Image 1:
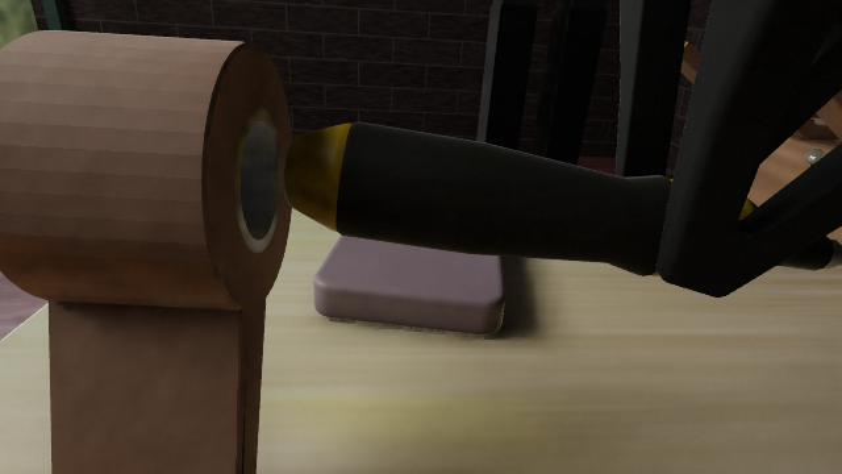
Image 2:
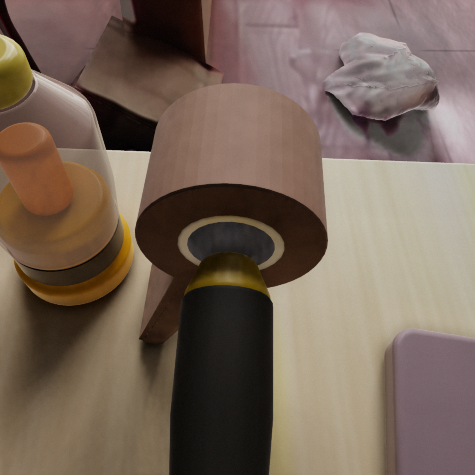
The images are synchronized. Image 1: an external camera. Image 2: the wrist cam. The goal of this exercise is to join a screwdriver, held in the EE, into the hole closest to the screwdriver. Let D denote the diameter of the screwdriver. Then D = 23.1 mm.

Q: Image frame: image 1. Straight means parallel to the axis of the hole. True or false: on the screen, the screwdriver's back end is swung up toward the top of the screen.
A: False
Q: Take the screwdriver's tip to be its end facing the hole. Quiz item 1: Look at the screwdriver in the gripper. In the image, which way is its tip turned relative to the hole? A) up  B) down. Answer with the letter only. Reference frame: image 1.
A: A
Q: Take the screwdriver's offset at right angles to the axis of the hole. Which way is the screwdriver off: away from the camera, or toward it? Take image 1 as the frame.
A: toward
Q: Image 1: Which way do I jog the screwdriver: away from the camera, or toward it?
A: away
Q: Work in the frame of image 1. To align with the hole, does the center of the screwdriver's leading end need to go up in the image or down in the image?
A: down
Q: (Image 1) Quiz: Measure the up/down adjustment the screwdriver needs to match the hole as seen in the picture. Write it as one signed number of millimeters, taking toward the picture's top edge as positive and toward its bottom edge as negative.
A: -3 mm
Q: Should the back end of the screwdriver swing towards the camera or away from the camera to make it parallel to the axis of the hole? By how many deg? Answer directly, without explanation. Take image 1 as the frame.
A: 2.9° towards
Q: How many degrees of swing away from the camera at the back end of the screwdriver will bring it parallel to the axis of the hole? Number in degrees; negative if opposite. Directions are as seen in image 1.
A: -2.9
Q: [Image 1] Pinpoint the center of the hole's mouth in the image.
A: (261, 181)
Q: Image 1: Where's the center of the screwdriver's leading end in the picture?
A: (286, 169)
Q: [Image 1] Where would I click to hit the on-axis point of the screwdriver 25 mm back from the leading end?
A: (409, 188)
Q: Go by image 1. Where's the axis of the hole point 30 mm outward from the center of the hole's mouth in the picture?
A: (408, 189)
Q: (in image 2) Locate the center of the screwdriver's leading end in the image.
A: (229, 258)
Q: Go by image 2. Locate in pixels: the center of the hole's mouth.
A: (230, 247)
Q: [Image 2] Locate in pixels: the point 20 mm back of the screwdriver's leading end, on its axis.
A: (225, 332)
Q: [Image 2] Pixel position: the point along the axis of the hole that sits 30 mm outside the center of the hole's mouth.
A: (224, 352)
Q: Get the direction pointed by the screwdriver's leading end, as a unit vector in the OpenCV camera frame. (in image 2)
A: [0.04, -0.89, 0.45]
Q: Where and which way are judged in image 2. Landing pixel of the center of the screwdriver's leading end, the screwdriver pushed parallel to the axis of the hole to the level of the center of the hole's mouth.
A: (230, 241)
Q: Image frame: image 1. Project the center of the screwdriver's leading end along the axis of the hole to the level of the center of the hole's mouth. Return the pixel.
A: (260, 167)
